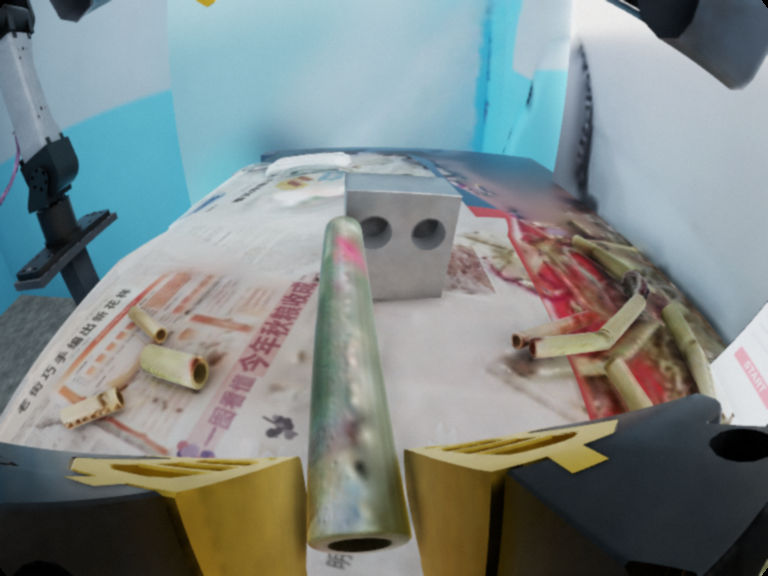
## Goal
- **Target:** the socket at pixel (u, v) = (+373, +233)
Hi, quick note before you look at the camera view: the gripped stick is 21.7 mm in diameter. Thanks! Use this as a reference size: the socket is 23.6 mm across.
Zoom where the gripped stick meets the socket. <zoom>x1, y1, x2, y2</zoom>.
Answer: <zoom>230, 190, 410, 370</zoom>
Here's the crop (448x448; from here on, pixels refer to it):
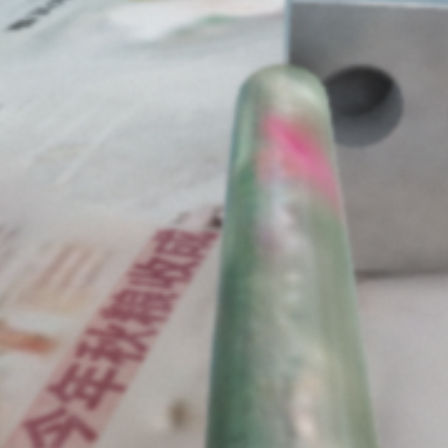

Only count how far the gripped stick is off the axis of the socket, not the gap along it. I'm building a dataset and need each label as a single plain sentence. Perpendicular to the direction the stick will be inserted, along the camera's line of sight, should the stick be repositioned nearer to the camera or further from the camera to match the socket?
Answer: It should be repositioned further from the camera.

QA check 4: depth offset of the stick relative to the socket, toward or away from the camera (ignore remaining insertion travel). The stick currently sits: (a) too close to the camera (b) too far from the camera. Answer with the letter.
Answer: a

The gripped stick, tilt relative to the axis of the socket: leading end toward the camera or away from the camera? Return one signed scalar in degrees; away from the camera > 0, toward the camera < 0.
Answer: 3.0

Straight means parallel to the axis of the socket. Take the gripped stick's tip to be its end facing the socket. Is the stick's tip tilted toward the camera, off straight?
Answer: No.

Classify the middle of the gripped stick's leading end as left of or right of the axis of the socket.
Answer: Left

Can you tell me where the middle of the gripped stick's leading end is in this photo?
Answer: (281, 106)

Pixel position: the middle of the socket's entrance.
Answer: (358, 107)

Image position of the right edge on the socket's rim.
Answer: (403, 101)

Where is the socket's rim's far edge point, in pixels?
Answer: (363, 147)

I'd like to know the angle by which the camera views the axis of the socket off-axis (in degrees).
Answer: 26.2 degrees

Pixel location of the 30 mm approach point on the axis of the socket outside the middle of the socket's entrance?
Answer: (371, 164)

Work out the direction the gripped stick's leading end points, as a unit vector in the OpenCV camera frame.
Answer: [-0.12, -0.53, 0.84]

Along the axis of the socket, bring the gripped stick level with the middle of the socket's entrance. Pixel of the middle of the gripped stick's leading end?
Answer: (280, 80)

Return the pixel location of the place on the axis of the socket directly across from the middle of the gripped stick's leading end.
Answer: (364, 134)
